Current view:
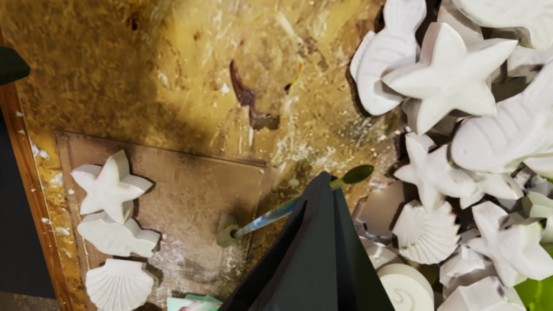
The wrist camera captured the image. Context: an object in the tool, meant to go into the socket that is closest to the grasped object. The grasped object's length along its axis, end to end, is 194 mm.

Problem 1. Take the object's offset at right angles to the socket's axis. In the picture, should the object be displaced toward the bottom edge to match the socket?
No

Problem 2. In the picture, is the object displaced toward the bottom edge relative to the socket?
Yes

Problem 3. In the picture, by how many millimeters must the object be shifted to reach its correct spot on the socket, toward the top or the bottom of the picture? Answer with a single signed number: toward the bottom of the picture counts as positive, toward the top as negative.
-1.6 mm

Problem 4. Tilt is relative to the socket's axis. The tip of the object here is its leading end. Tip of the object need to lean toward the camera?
Yes

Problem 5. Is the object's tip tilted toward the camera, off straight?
No.

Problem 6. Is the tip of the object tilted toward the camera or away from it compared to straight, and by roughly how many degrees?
Away from the camera, 6.0°
